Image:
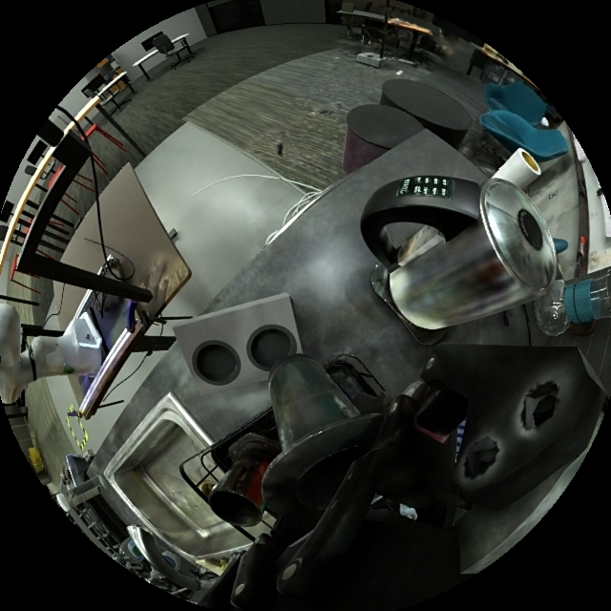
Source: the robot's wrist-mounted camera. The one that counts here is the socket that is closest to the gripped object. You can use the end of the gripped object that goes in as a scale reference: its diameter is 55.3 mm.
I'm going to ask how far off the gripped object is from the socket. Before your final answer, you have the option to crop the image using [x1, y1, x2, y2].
[180, 300, 450, 570]
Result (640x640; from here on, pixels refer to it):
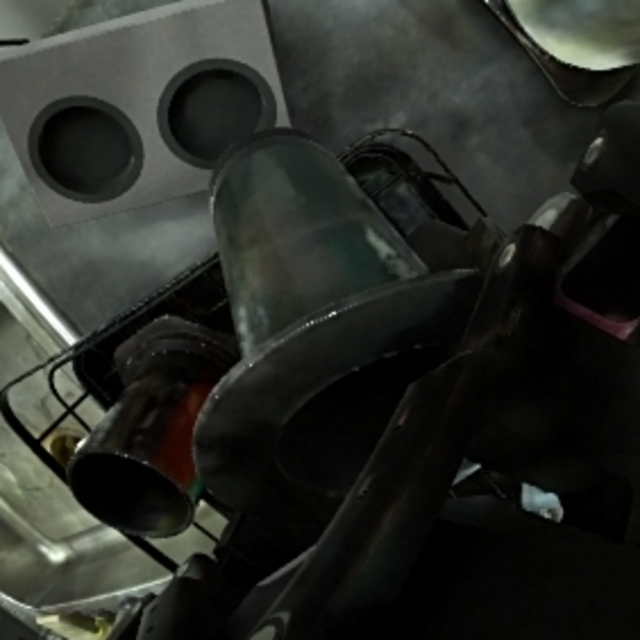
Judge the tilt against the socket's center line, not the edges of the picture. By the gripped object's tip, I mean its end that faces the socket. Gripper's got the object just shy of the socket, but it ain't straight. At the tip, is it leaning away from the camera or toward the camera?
Away
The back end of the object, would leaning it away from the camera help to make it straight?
Yes
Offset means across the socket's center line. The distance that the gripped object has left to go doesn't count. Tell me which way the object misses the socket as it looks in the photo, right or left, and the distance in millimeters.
Right, 14.3 millimeters
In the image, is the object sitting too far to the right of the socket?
Yes
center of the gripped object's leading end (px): (276, 190)
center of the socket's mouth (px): (217, 116)
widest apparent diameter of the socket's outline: 99 px
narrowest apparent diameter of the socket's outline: 92 px
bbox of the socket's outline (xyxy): [167, 68, 266, 161]
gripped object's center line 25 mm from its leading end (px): (290, 220)
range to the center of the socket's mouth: 28.9 cm
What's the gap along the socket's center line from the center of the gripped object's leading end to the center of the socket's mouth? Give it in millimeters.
Can't tell exactly at this size: about 84 to 114 mm. A closer look would settle it.
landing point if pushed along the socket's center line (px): (241, 107)
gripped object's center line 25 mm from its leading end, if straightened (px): (291, 225)
